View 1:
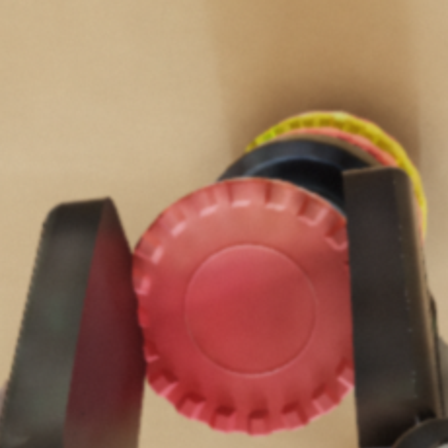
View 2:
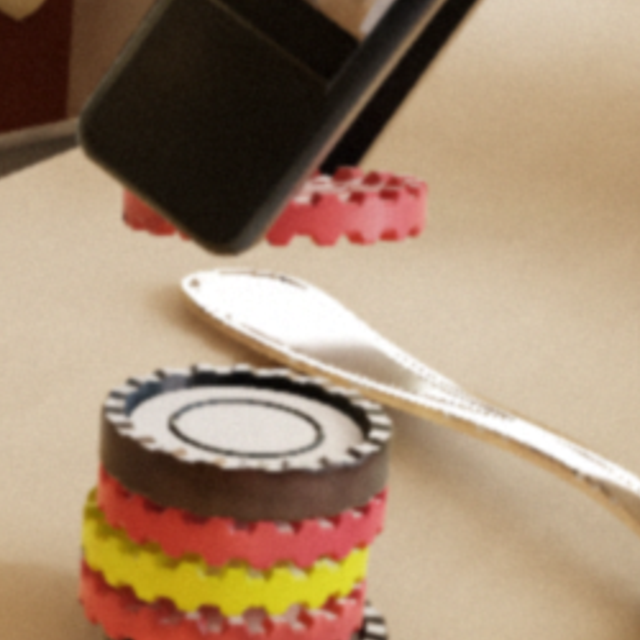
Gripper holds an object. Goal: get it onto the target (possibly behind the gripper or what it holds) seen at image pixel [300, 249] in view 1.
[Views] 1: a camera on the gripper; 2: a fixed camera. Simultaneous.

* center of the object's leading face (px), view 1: (253, 304)
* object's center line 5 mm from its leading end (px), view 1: (249, 312)
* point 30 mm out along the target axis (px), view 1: (244, 313)
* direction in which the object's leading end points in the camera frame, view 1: [0.10, -0.22, 0.97]
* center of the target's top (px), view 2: (247, 413)
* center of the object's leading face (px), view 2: (273, 227)
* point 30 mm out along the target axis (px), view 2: (270, 146)
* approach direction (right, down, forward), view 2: [-0.07, 0.93, 0.36]
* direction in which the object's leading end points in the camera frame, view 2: [-0.02, 0.98, 0.19]
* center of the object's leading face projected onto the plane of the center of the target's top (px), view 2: (256, 419)
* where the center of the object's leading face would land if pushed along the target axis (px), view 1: (292, 259)

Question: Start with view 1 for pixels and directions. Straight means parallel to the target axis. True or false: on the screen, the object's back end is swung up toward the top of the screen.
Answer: True

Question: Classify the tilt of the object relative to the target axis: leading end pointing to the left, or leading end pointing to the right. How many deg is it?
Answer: left, 8°

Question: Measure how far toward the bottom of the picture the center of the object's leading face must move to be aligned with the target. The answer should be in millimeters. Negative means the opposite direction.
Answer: -1.5

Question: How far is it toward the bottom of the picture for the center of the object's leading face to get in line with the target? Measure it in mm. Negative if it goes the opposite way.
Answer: -1.5
